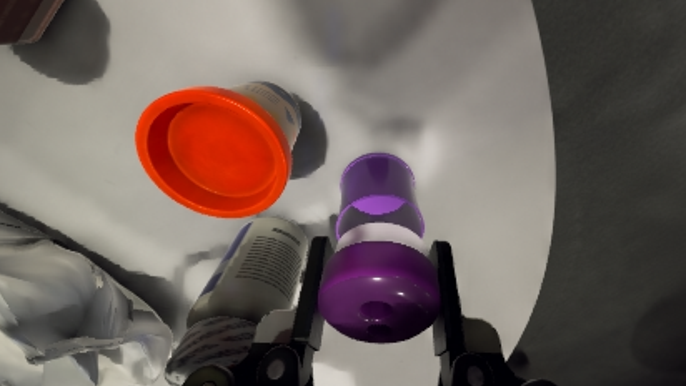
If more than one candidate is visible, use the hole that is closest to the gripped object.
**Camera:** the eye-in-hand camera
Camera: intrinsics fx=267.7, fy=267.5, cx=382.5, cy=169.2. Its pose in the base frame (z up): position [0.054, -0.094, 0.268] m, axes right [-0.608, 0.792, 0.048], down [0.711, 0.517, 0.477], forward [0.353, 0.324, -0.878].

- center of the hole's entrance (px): (380, 231)
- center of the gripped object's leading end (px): (381, 255)
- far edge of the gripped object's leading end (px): (383, 282)
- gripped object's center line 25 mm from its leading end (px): (378, 311)
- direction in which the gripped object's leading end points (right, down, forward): [0.03, -0.56, 0.83]
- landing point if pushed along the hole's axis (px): (379, 230)
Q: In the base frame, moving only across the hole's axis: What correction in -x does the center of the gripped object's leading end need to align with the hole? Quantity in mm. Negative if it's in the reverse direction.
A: 0.1
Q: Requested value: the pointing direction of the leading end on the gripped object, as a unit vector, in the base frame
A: [-0.12, 0.01, -0.99]
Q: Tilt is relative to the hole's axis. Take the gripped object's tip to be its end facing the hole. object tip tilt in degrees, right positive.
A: 4.8
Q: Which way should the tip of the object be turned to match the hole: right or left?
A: Left
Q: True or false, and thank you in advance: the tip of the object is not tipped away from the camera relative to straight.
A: True
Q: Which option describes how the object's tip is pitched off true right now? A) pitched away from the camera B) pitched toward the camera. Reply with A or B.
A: B
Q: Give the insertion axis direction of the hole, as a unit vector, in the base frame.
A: [0.00, 0.00, -1.00]
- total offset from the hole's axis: 0.4 mm
